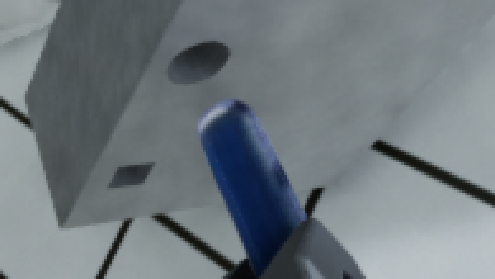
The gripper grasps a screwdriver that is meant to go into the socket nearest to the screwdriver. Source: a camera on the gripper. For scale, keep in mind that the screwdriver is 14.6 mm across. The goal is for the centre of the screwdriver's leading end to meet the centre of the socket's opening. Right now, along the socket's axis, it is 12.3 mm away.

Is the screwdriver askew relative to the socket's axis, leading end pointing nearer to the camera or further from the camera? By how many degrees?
Further, 1°
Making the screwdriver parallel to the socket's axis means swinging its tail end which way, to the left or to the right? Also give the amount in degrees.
0°
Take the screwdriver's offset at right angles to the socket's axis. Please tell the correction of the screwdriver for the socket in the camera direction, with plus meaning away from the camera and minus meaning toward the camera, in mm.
-2.1 mm
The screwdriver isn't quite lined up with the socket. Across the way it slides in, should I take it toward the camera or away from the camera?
toward
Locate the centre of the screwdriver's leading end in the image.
[219, 109]
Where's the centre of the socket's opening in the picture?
[198, 63]
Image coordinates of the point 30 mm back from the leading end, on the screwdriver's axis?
[272, 225]
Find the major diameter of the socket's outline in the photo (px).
68 px
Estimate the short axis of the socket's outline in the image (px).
35 px
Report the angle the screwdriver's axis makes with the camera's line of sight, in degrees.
61°
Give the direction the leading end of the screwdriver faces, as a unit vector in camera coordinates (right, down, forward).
[-0.35, -0.73, 0.58]
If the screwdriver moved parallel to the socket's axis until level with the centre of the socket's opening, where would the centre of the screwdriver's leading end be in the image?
[200, 67]
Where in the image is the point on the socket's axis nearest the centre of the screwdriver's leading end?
[217, 105]
